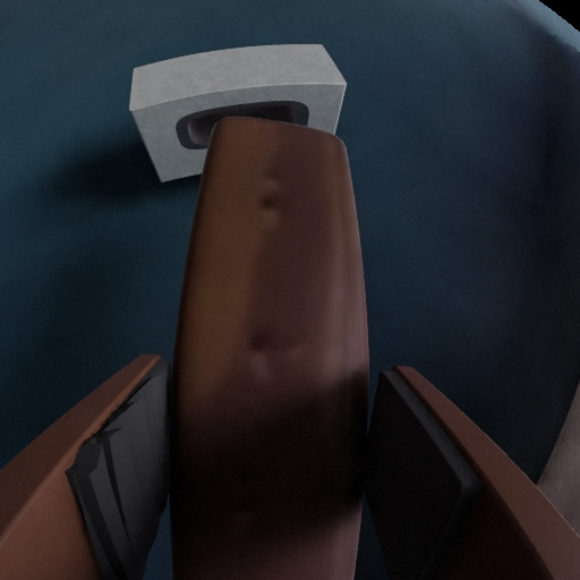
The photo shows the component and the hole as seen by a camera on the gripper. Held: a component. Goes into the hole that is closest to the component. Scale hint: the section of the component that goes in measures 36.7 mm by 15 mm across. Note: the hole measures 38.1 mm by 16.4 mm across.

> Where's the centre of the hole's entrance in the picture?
(243, 124)
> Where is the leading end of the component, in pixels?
(278, 133)
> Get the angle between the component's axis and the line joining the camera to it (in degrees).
43
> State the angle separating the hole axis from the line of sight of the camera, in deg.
41
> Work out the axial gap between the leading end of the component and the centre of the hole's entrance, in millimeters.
26.2
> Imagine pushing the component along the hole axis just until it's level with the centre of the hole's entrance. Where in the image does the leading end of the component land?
(262, 85)
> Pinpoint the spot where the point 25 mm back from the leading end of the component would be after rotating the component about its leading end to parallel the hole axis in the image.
(298, 200)
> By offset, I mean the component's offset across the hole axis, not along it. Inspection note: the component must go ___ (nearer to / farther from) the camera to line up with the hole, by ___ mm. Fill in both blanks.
Farther from, 15.9 mm
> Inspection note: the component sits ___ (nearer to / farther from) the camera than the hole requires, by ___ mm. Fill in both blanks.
Nearer to, 15.9 mm
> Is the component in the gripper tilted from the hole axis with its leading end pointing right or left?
right
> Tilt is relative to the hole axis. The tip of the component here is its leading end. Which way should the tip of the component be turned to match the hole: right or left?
Left
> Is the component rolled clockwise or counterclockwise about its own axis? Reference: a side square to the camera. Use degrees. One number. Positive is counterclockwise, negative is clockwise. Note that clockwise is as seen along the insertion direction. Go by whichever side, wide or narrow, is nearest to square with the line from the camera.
-13
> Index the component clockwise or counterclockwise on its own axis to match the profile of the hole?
counterclockwise
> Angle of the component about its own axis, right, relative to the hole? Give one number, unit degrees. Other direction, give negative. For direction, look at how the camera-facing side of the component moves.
11
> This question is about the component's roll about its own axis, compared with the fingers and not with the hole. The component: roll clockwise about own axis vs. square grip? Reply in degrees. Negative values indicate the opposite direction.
12
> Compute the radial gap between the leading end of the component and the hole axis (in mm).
18.7
